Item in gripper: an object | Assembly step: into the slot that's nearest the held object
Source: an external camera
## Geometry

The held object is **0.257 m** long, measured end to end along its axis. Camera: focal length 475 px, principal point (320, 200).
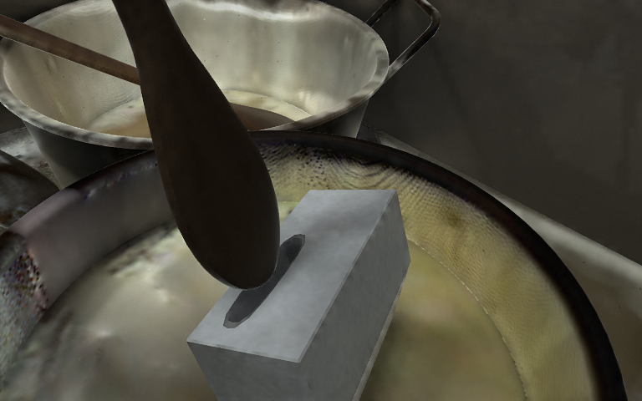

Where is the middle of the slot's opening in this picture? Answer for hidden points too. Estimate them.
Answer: (268, 275)

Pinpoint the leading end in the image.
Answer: (265, 278)

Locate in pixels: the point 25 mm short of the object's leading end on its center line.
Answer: (232, 209)

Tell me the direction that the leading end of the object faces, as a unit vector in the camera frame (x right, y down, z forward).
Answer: [0.32, 0.85, 0.41]

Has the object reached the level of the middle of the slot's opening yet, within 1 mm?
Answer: yes

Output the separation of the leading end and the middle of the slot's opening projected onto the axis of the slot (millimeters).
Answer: 0.2

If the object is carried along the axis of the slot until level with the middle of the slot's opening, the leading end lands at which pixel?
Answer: (265, 279)

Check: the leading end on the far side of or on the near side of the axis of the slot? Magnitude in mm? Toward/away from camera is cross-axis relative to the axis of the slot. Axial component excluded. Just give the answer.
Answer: 1.0 mm to the near side

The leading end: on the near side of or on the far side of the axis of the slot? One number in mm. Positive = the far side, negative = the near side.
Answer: -1.0

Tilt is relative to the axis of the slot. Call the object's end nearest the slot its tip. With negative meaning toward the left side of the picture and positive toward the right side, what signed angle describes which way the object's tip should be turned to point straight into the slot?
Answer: -3°

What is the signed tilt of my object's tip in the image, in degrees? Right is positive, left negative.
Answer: 3°

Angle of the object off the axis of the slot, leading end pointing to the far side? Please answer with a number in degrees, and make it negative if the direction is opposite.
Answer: -4

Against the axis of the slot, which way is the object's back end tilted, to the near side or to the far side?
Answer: far side
